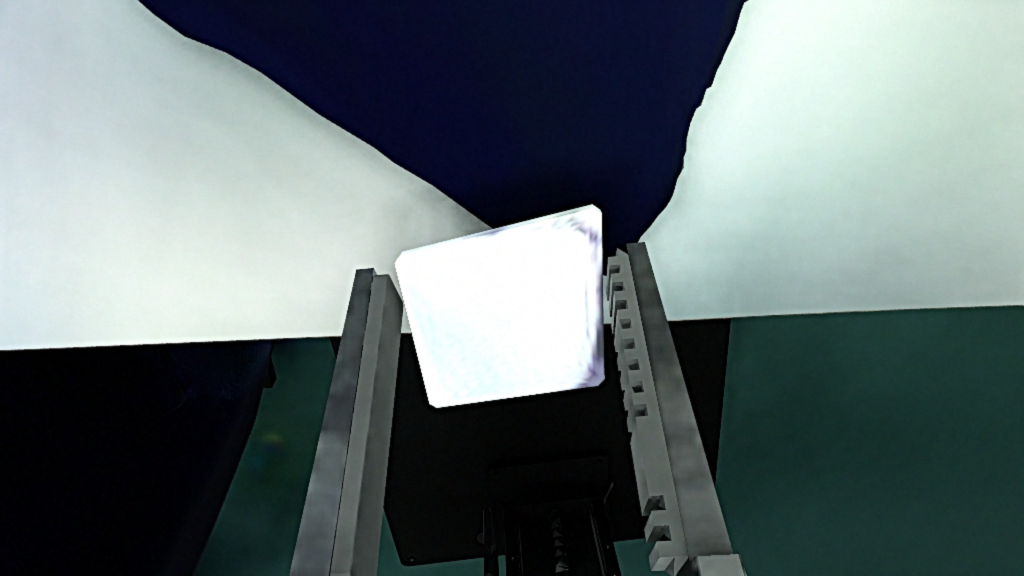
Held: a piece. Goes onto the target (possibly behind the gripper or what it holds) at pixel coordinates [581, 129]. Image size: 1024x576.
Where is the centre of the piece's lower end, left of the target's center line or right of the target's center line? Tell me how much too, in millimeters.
28.0 mm left

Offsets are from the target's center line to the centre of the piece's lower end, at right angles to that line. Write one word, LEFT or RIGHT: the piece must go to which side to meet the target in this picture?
RIGHT

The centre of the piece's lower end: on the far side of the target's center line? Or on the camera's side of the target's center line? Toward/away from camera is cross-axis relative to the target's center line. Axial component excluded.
Far side

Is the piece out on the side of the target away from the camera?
Yes

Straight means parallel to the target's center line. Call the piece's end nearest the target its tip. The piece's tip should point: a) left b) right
a

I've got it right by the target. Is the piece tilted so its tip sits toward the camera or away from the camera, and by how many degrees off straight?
Tip away from the camera, 2.5°

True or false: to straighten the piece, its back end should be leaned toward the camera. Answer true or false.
false

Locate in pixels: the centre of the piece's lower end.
[508, 310]

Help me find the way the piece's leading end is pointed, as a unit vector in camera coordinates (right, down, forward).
[0.00, -0.44, 0.90]

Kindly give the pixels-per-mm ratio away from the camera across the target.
4.2

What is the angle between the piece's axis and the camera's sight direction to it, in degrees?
28.6

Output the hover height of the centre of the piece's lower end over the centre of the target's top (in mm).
30.3

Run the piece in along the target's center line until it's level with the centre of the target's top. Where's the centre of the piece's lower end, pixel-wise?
[502, 253]
